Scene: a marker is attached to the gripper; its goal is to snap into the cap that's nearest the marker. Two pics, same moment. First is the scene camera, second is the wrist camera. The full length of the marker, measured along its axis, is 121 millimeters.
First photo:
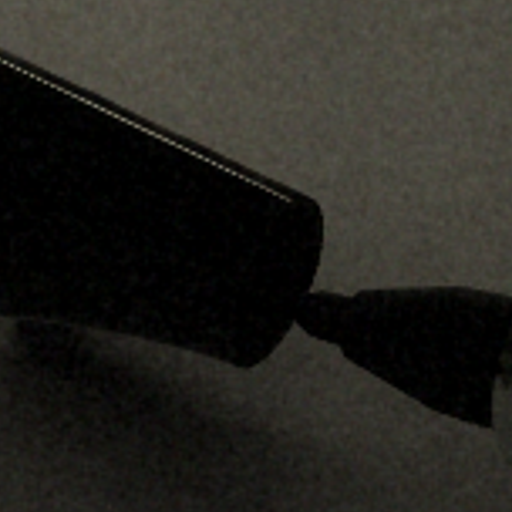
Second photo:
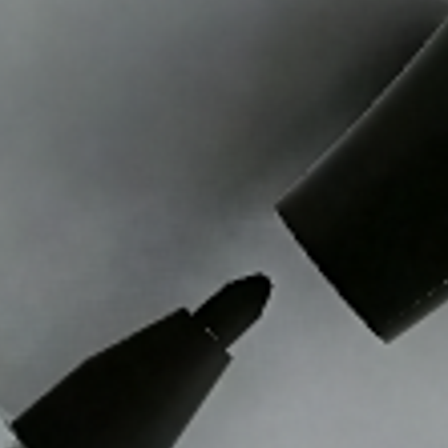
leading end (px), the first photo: [289, 306]
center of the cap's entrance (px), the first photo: [275, 282]
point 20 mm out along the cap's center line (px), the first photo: [483, 372]
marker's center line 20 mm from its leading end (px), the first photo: [500, 361]
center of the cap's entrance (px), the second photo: [331, 273]
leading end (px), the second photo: [269, 277]
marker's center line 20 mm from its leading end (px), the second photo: [90, 439]
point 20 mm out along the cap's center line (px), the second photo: [150, 416]
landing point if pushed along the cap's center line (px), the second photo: [306, 247]
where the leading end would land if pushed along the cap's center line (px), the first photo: [249, 288]
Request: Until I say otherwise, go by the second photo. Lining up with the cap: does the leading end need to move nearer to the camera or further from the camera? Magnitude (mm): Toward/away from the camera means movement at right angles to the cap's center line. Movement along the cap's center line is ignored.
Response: further, 4 mm
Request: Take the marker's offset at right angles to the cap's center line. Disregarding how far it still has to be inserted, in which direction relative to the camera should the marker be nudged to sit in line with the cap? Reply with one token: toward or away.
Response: away
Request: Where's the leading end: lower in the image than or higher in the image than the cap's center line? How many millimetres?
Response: higher, 3 mm
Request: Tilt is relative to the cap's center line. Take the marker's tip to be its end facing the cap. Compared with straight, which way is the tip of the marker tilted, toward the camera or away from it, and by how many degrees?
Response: Away from the camera, 11°
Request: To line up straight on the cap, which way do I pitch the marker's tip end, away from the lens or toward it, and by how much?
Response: Toward the lens, 11°
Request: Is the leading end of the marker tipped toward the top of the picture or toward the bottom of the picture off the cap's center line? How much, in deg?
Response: up, 4°
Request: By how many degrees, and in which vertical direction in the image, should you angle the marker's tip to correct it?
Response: 4° down
